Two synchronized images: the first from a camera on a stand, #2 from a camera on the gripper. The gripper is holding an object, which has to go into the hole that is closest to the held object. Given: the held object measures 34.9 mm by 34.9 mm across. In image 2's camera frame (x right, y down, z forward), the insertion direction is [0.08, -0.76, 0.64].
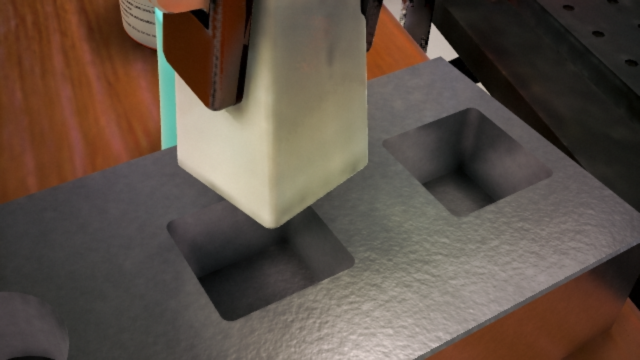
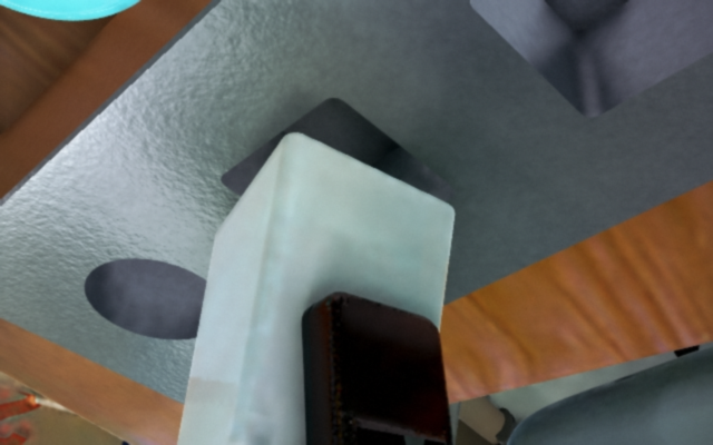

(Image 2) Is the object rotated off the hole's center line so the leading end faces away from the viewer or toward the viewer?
away

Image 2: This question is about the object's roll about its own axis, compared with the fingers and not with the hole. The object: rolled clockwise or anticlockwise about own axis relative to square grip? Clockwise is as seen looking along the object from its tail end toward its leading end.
anticlockwise

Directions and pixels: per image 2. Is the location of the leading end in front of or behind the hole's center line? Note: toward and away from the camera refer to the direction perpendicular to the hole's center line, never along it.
in front

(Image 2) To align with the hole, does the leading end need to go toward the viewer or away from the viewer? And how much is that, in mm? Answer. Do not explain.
away, 11 mm

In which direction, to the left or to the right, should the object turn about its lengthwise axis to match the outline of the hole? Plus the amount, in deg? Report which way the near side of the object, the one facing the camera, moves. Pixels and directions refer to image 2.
right, 15 degrees
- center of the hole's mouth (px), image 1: (259, 243)
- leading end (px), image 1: (273, 164)
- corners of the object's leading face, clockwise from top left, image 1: (174, 164), (274, 107), (371, 164), (271, 234)
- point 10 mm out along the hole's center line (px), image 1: (258, 216)
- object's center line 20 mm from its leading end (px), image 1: (271, 98)
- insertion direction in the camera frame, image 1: [-0.04, 0.73, 0.68]
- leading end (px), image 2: (331, 220)
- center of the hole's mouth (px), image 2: (337, 186)
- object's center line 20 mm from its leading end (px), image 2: (318, 305)
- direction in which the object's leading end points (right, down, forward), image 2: [0.10, -0.74, 0.66]
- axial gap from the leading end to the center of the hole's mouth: 18 mm
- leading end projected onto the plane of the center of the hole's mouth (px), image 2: (340, 152)
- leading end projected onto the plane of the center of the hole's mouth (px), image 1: (273, 215)

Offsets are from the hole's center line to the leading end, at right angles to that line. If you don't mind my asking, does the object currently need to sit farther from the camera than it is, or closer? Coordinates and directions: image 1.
closer

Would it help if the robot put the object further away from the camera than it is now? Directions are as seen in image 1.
No

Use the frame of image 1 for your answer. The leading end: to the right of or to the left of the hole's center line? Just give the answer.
right

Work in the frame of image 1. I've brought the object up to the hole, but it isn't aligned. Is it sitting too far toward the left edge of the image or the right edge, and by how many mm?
The right edge, 4 mm
